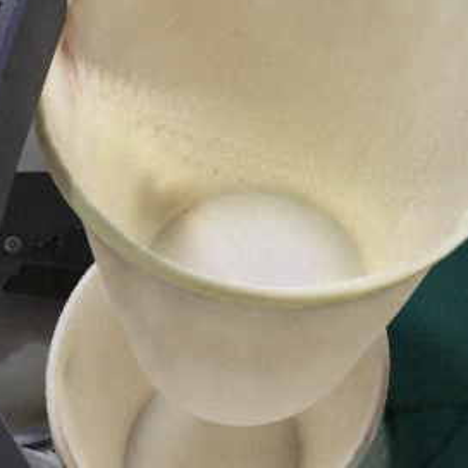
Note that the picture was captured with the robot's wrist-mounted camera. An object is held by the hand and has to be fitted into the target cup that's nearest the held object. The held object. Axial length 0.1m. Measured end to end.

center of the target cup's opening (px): [223, 359]
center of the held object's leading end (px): [249, 306]
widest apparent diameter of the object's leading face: 240 px
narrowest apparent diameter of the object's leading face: 227 px
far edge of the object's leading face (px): [264, 199]
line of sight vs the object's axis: 22 degrees
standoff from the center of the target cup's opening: 26 mm
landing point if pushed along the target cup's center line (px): [243, 343]

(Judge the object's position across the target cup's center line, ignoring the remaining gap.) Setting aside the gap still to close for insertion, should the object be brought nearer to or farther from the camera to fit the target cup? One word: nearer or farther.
nearer

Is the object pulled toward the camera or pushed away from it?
pushed

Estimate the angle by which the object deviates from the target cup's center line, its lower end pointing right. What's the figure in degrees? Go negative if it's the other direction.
0

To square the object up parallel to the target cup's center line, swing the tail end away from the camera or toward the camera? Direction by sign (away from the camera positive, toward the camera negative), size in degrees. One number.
-3

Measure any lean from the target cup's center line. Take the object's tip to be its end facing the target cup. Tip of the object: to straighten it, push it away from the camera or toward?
Away
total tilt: 3 degrees
